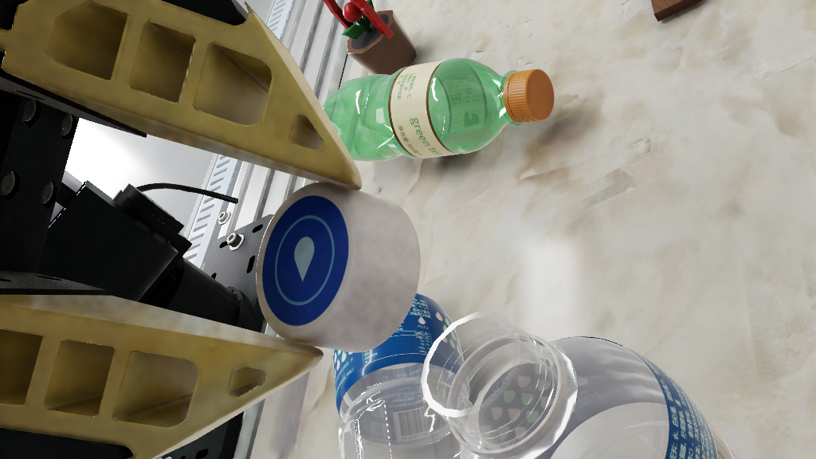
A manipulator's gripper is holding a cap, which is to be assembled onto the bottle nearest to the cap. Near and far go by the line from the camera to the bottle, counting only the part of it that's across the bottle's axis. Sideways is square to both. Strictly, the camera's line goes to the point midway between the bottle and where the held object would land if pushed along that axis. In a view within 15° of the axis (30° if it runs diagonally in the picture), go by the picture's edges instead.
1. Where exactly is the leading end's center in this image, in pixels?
[362, 273]

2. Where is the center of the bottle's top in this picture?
[469, 362]

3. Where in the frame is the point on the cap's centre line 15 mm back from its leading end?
[304, 259]

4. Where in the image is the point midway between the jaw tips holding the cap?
[350, 271]

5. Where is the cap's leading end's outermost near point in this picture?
[410, 309]

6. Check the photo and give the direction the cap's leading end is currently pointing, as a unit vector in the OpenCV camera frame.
[0.68, 0.21, 0.71]

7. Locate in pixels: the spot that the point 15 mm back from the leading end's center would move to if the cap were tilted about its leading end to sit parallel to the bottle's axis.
[313, 230]

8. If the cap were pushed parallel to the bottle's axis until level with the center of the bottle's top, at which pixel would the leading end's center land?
[463, 360]

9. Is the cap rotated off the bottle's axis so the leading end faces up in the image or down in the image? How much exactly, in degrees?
Up, 20°

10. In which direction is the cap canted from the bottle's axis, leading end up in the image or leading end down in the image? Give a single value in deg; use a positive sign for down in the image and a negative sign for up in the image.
-20

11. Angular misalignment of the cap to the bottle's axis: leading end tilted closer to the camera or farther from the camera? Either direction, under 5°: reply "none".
Farther

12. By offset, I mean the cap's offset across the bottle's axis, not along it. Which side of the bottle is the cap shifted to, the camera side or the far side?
The far side, 2 mm.

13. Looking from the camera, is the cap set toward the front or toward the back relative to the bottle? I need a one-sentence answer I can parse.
It is set toward the back.
